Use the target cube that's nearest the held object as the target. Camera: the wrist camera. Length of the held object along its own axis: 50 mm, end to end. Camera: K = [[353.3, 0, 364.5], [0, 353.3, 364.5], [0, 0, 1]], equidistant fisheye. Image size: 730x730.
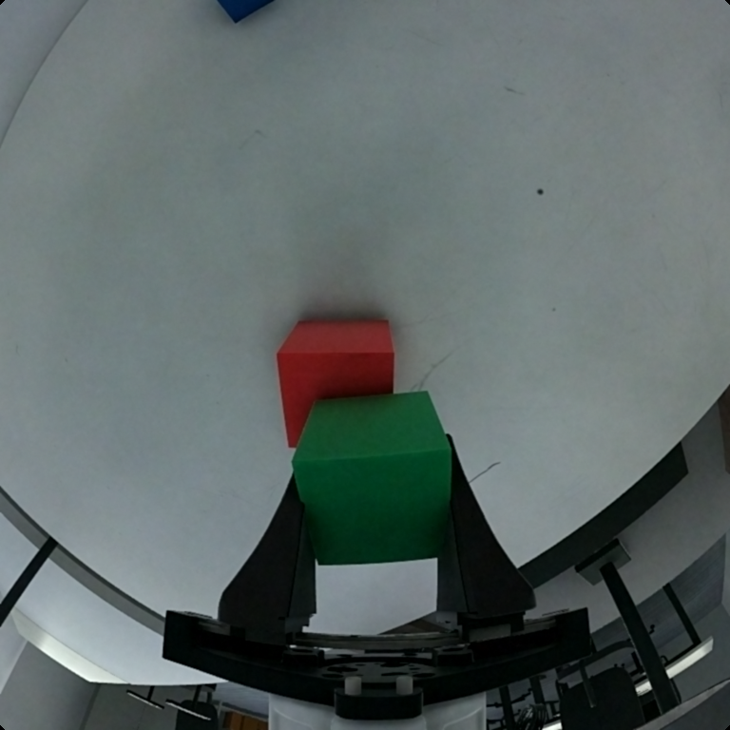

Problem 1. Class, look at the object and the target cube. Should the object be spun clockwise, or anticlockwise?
clockwise
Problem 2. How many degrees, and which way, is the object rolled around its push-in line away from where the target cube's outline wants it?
5.4° counterclockwise.
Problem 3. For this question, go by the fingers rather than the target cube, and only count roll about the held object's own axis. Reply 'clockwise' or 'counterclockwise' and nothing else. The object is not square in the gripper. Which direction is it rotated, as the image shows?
counterclockwise
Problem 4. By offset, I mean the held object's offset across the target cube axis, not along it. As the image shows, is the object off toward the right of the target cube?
Yes
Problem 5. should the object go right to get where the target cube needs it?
no
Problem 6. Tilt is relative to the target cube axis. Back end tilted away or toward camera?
toward
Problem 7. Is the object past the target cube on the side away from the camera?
Yes
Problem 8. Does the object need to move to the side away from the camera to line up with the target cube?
No
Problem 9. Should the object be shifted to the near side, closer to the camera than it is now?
Yes
